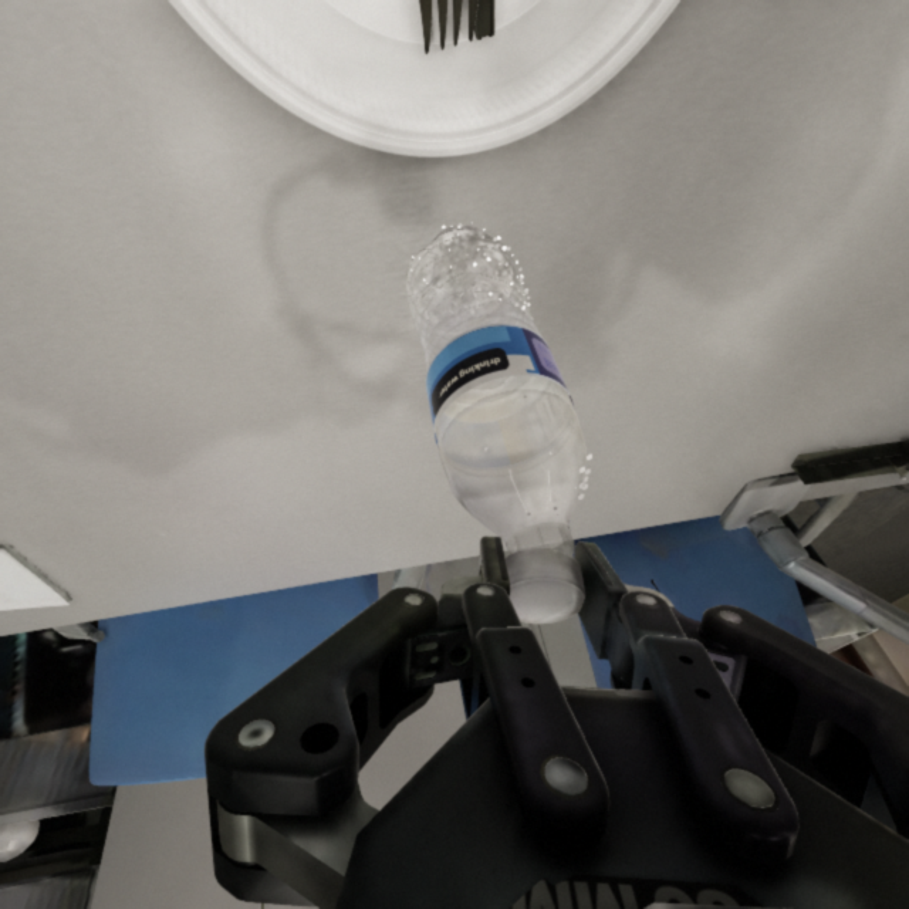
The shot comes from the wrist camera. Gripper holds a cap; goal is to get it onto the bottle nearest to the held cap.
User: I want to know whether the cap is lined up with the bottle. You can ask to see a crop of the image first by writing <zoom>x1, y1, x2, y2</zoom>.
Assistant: <zoom>440, 470, 610, 640</zoom>
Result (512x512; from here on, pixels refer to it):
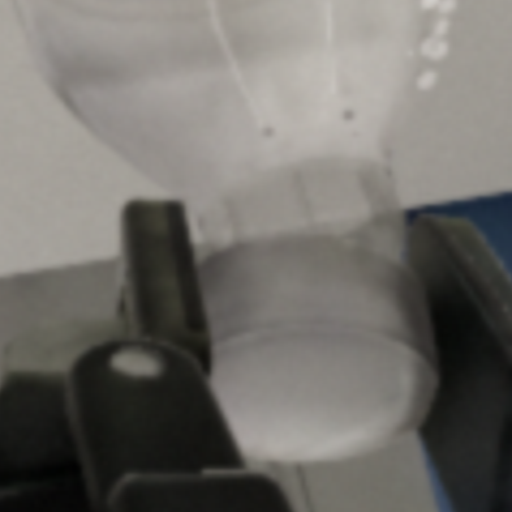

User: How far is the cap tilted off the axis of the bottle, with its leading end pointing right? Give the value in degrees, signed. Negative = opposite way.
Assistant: 8.5

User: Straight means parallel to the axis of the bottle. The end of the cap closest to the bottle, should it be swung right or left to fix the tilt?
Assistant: It should be swung left.

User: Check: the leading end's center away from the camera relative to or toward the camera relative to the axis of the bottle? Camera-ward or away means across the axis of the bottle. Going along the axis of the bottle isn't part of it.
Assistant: Toward

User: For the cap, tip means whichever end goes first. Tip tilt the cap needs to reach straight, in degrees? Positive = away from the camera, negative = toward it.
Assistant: -12.3°

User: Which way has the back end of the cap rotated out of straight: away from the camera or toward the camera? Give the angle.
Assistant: Toward the camera, 12.3°

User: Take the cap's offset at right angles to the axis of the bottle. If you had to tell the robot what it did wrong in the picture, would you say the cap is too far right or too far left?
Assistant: I'd say it's too far left.

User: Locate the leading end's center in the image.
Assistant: (294, 306)

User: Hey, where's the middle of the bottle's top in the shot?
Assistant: (316, 272)

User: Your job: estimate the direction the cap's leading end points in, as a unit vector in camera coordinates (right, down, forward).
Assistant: [0.04, -0.68, 0.73]

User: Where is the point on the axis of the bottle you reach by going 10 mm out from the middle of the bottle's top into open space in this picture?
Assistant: (340, 351)

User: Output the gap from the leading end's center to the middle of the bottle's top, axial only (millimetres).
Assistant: 5.3 mm

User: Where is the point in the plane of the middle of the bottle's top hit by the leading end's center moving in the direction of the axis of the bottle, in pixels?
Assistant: (282, 264)
